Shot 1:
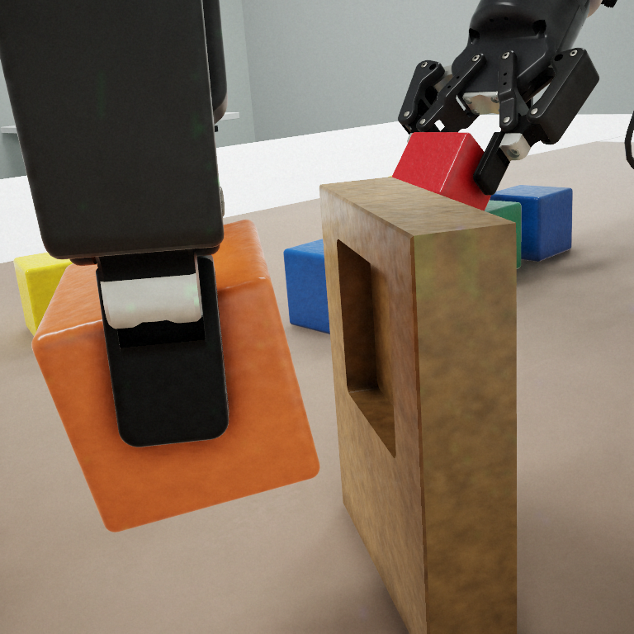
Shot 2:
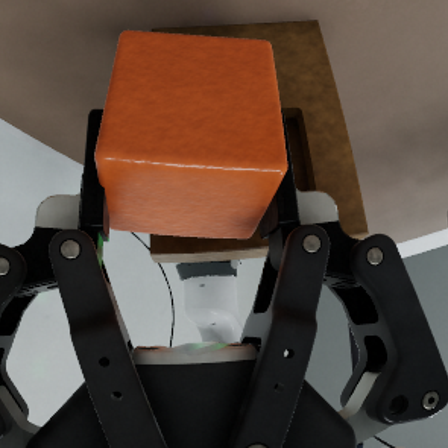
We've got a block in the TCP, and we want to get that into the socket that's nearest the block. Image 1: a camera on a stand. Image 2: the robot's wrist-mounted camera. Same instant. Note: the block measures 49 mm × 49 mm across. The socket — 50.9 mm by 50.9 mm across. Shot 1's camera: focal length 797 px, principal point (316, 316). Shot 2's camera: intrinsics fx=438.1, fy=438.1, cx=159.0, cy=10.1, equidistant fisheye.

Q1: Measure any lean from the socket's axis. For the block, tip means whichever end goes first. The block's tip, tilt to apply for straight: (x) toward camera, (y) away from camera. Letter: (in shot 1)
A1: y

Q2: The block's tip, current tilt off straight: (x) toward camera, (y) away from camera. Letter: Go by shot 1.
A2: x

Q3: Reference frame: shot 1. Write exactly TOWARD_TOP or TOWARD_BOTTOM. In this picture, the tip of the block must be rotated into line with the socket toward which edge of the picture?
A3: TOWARD_BOTTOM

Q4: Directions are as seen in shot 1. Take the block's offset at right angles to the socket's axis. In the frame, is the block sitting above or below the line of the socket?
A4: Above

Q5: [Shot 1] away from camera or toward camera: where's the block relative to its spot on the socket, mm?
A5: toward camera, 34 mm

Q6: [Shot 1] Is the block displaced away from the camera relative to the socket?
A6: No

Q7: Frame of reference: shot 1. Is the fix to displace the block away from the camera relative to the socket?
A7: Yes
